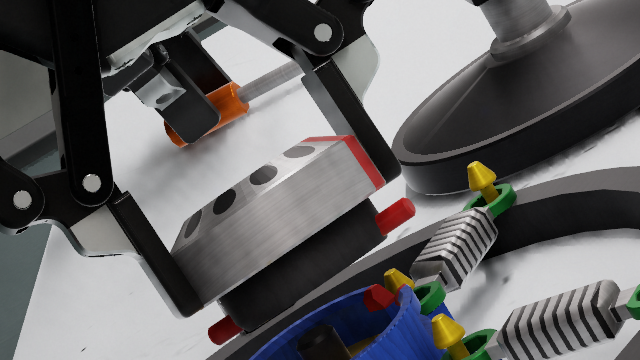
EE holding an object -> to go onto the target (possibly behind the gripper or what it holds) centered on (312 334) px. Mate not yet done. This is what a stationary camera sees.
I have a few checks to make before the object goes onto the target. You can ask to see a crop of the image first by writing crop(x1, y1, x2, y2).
crop(110, 0, 470, 360)
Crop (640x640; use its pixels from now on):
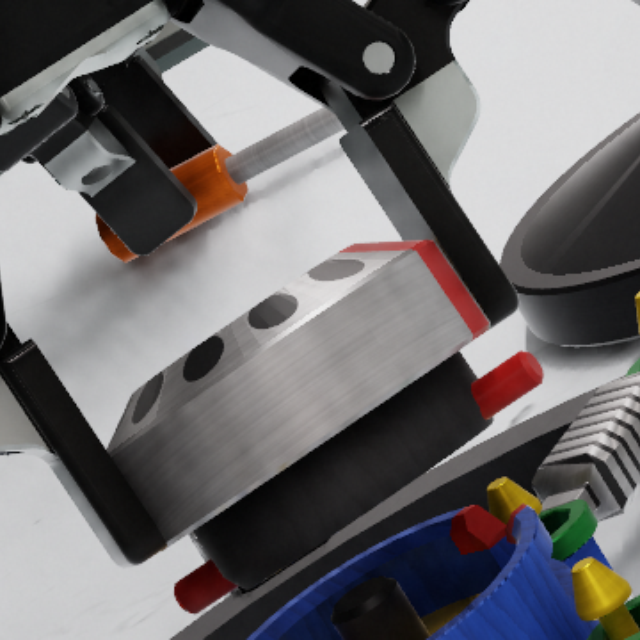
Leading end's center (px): (370, 506)
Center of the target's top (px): (359, 594)
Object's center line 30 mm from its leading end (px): (262, 346)
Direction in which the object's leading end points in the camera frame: [0.56, 0.83, -0.01]
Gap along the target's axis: 11.2 mm
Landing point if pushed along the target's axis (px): (407, 565)
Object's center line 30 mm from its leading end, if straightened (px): (271, 346)

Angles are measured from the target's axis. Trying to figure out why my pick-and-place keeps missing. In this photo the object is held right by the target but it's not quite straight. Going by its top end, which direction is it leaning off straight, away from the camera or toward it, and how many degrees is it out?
Away from the camera, 15°

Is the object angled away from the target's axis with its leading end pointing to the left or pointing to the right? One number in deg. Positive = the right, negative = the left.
2
